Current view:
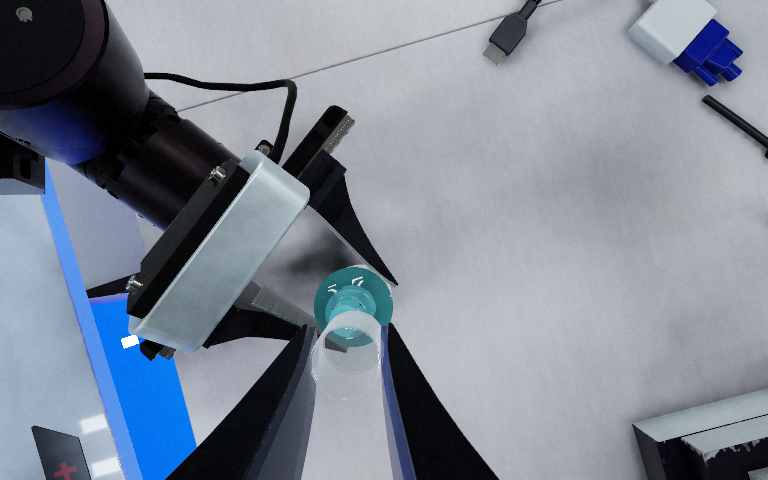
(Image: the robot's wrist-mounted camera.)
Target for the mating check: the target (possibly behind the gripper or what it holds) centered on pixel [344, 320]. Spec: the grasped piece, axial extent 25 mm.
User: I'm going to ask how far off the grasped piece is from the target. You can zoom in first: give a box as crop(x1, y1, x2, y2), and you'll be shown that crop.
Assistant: crop(300, 280, 420, 400)
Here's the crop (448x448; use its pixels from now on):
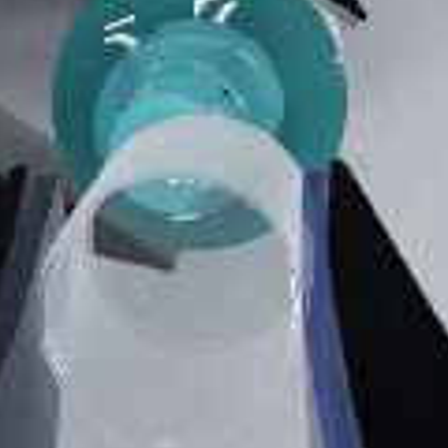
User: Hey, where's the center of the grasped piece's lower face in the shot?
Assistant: (201, 232)
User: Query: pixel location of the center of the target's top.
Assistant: (165, 152)
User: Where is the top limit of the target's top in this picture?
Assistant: (165, 92)
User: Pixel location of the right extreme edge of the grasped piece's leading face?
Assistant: (318, 232)
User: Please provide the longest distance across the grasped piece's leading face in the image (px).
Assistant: 237
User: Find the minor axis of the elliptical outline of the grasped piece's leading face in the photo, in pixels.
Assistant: 232
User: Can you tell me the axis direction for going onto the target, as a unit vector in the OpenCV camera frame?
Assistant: [0.02, 0.03, 1.00]
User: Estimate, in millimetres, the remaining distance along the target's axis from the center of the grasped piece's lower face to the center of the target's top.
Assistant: Unclear when looking along the axis: probably 44 to 63 mm. A side view would help.
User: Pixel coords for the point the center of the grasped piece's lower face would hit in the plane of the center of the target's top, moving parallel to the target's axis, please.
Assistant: (240, 136)
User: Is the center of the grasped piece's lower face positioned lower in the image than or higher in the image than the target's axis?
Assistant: Higher
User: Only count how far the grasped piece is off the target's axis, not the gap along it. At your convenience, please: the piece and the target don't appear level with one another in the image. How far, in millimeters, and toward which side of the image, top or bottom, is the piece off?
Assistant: Toward the top, 1.9 mm
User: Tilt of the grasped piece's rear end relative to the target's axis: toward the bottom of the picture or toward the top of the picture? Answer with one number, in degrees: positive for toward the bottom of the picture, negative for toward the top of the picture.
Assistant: -1
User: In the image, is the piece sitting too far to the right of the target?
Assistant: Yes
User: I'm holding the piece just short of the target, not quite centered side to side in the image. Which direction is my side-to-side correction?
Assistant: Leftward.
